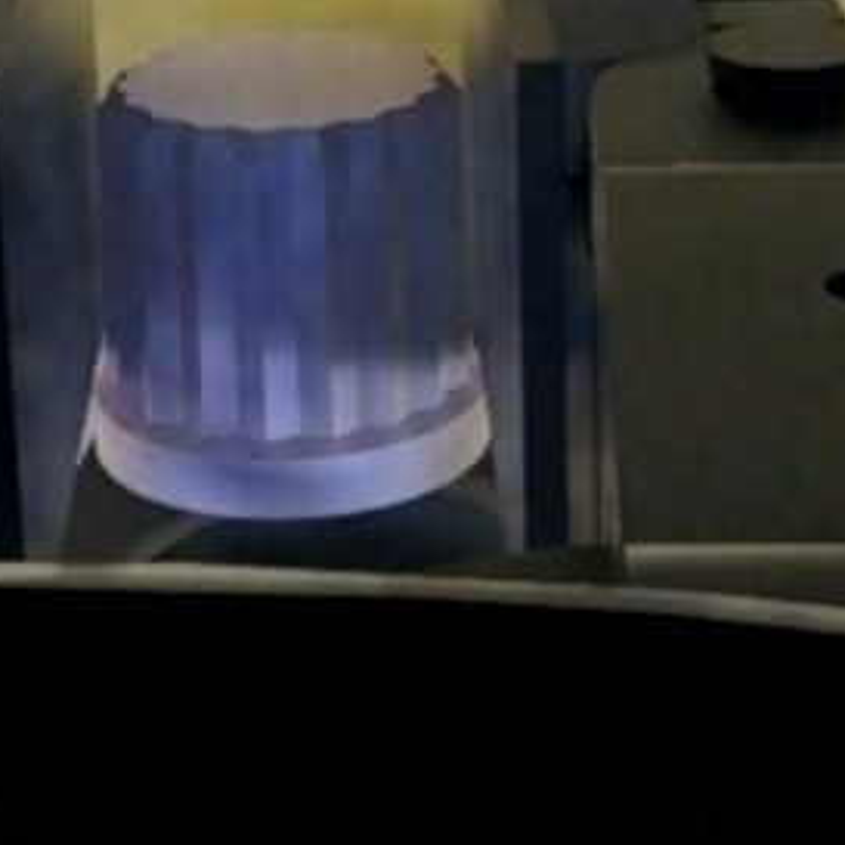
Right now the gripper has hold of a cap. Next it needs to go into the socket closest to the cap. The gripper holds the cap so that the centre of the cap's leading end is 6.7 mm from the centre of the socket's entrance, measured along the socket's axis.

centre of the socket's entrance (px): [312, 578]
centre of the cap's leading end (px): [293, 434]
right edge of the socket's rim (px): [511, 534]
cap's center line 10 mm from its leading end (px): [284, 218]
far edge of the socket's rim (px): [294, 495]
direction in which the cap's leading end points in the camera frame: [0.02, 0.93, 0.35]
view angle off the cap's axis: 66°
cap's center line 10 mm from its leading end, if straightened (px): [248, 222]
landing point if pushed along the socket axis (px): [323, 571]

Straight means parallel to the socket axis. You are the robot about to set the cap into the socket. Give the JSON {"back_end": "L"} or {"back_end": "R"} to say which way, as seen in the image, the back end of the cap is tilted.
{"back_end": "R"}

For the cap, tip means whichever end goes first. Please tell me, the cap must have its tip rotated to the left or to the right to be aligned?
To the right.
